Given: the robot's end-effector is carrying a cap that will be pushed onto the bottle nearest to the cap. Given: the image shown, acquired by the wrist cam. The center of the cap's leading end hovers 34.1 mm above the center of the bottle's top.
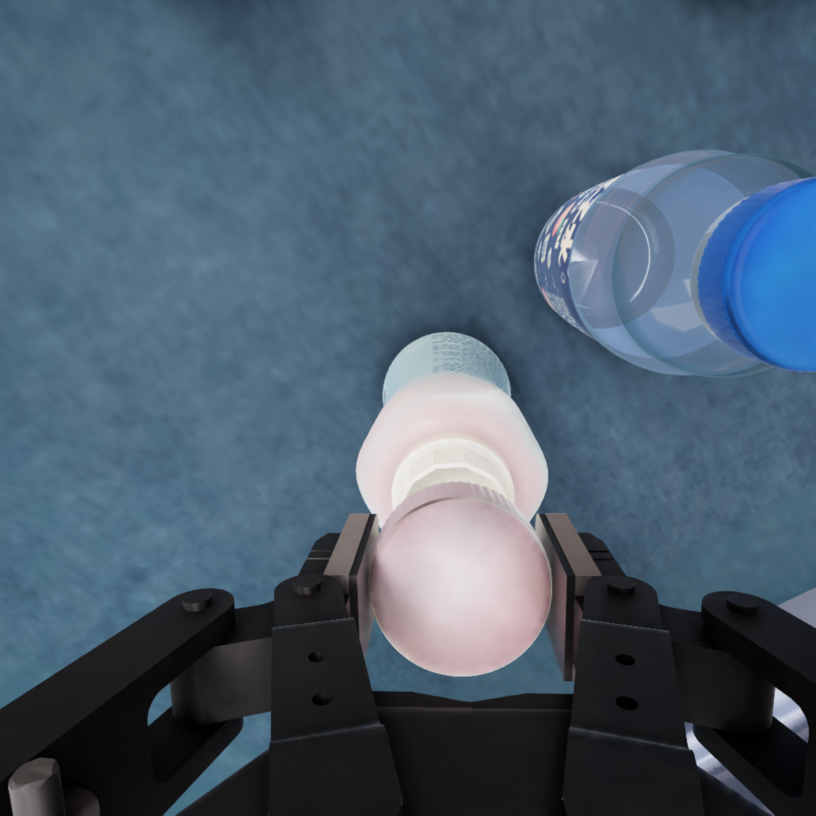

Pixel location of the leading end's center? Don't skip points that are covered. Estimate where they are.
(456, 563)

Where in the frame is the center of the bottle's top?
(453, 517)

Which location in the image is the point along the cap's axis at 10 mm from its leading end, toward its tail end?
(458, 576)

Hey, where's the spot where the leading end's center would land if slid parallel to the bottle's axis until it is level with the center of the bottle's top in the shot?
(454, 507)

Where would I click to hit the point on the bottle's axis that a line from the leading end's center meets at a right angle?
(455, 575)

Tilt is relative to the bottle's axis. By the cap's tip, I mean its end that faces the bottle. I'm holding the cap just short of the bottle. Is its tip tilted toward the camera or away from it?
Away from the camera.

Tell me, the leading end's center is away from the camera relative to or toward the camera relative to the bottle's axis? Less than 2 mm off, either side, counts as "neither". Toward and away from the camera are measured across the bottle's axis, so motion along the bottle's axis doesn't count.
toward

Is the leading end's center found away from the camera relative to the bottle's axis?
no

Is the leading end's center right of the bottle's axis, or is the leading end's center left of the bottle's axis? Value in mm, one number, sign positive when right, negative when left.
0.4

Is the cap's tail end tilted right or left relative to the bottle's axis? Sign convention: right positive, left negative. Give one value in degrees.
1.1

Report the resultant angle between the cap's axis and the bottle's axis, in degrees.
11.5

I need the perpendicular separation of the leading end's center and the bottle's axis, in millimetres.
3.0
